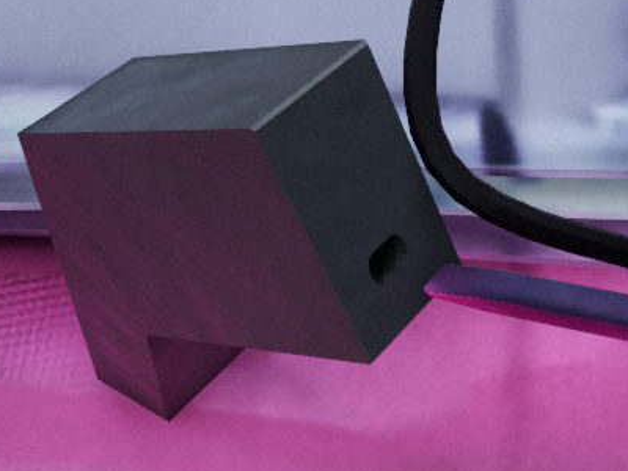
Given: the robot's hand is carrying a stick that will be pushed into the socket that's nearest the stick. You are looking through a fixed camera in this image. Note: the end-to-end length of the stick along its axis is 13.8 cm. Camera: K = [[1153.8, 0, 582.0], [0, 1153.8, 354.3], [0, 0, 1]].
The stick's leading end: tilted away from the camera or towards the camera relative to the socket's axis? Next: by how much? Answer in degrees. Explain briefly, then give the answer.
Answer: If it were straight, the stick would be seen about 49° from end-on
It's seen about 59° from end-on
Its rear end leans 59 - 49 = 10° away from the camera, so its leading end points towards the camera
=> 10° towards
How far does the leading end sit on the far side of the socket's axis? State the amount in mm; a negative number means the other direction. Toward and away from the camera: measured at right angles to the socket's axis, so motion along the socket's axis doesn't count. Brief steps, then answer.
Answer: Leading end at [433, 278], socket at [388, 259]
Gap along the axis ≈ 2.0 mm
Pushed straight in, it lands at [423, 277]
Its miss has a component of 36.3 px away from the camera
Scale that way ≈ 4.47 px/mm
Offset = 36.3 / 4.47 = 8.1 mm
=> 8.1
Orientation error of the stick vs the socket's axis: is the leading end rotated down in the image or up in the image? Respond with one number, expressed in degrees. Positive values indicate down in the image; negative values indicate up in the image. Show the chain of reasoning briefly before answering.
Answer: Leading end at [433, 278]
20 mm back along its center line: [548, 301]
If it were straight, that would be at [538, 286]
The difference has a component of 14.5 px down in the image
At about 6.83 px/mm, that's 14.5 / 6.83 = 2.1 mm
Its rear end leans asin(2.1 / 20) = 6° that way, so its leading end points up in the image
=> -6
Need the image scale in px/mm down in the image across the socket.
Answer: 6.7
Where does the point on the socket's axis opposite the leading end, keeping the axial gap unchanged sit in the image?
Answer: [398, 260]
